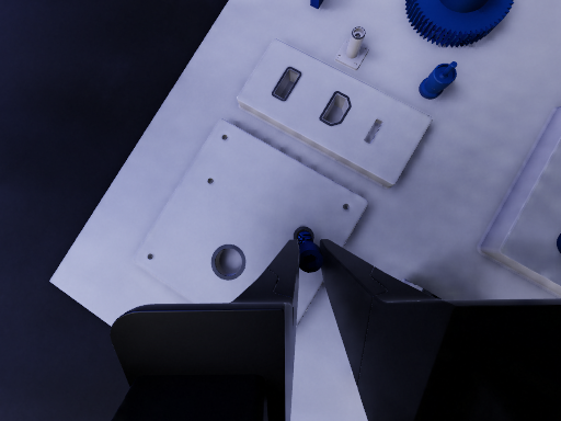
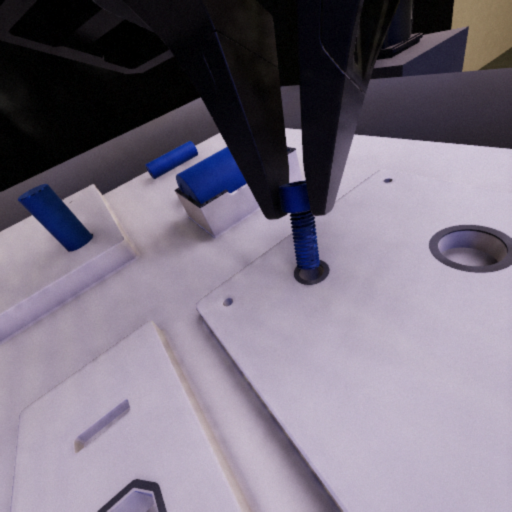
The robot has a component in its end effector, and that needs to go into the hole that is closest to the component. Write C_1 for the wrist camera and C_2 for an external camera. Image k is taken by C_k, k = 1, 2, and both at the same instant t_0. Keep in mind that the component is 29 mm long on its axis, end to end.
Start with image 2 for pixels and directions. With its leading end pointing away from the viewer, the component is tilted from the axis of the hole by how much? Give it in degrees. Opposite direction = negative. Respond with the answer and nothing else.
-21
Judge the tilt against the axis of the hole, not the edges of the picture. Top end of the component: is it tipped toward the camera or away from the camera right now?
away
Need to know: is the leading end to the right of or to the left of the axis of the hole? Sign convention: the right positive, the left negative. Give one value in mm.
-0.5
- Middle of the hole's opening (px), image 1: [303, 236]
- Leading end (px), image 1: [304, 236]
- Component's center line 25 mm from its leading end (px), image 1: [309, 257]
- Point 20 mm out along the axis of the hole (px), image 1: [305, 238]
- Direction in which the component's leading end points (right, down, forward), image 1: [0.01, -0.29, 0.96]
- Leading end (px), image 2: [308, 265]
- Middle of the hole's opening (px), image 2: [311, 271]
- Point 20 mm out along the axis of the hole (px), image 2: [300, 227]
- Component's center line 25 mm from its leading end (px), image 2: [299, 194]
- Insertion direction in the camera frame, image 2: [0.30, 0.72, 0.62]
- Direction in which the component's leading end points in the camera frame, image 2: [0.18, 0.93, 0.33]
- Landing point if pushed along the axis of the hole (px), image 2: [309, 271]
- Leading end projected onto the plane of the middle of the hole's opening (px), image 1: [304, 236]
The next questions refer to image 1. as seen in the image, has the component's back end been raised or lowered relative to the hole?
it's been lowered.
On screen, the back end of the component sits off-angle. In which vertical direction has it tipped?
Down
